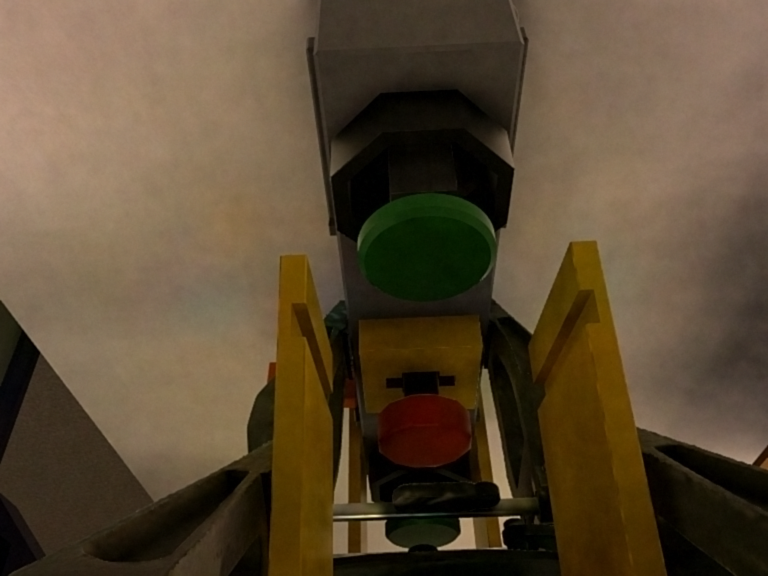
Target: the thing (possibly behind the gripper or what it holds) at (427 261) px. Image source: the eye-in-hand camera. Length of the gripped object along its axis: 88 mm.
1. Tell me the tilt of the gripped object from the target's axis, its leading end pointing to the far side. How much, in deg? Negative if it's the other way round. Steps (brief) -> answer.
If it were straight, the gripped object would be seen about 52° from end-on
It's seen about 64° from end-on
Its back end leans 64 - 52 = 12° to the far side, so its leading end points to the near side
=> -12

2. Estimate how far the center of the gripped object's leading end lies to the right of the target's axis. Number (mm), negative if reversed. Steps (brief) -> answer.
Leading end at (433, 305), target at (427, 261)
Gap along the axis ≈ 12.6 mm
Pushed straight on, it lands at (429, 262)
Its miss has a component of 2.1 px right
Scale that way ≈ 4.37 px/mm
Offset = 2.1 / 4.37 = 0.5 mm
=> 0.5

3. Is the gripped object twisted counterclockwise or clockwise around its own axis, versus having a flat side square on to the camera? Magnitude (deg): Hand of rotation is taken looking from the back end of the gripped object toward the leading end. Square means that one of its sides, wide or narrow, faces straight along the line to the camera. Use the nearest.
4 degrees clockwise

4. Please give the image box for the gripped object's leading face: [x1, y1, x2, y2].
[279, 239, 596, 355]

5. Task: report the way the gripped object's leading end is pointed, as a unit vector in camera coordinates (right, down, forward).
[-0.04, -0.89, 0.46]

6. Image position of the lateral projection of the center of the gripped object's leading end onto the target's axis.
(431, 304)

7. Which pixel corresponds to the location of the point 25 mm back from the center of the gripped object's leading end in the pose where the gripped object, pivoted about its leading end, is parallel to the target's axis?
(442, 406)
